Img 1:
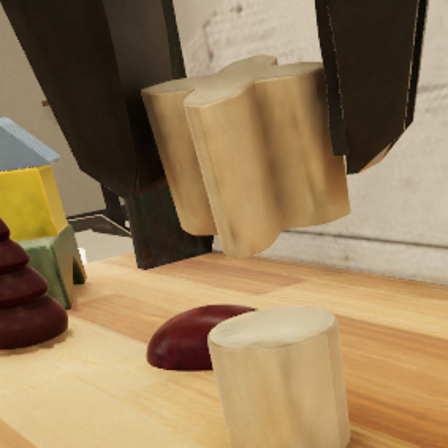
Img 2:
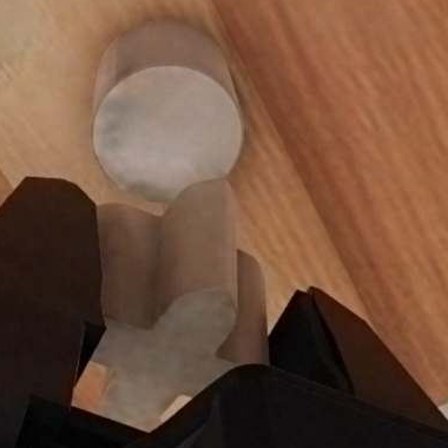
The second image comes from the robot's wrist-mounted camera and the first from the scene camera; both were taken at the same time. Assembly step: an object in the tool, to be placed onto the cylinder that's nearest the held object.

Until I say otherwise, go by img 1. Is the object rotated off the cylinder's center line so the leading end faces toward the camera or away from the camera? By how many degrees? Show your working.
If it were straight, the object would be seen about 81° from end-on
It's seen about 70° from end-on
Its rear end leans 81 - 70 = 11° toward the camera, so its leading end points away from the camera
=> 11 degrees away
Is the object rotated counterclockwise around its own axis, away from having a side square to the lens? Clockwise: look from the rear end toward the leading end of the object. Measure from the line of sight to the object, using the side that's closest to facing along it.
yes
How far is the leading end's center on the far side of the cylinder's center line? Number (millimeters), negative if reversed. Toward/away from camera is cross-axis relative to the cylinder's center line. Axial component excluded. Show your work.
Img 1: leading end at (264, 221), cylinder at (271, 324)
Img 2: leading end at (174, 247), cylinder at (167, 136)
Let g be the gap along the axis, d the offset away from img 1's camera, and s the offset to the right in img 1
s ≈ 1.8 mm
In img 1 it looks 19.2 mm out along the axis: 0.96 g + 0.29 d = 19.2
In img 2 it looks 18.4 mm out along the axis: 0.4 g - 0.89 d + 0.2 s = 18.4
Solving: g = 23.0 mm, d = -9.9 mm
=> -9.9
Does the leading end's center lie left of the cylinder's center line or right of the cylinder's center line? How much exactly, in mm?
1.8 mm right
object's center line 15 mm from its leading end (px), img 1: (246, 137)
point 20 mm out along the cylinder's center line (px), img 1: (256, 230)
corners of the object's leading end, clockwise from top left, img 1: (179, 228), (286, 187), (354, 213), (238, 262)
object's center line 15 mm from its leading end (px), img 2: (169, 314)
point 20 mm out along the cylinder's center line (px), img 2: (171, 185)
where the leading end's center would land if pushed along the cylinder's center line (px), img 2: (169, 184)
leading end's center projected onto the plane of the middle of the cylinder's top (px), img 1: (282, 337)
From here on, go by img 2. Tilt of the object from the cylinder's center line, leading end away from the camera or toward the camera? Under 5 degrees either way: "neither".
toward
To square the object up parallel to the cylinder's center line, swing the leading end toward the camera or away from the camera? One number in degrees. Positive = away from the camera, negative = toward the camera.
10
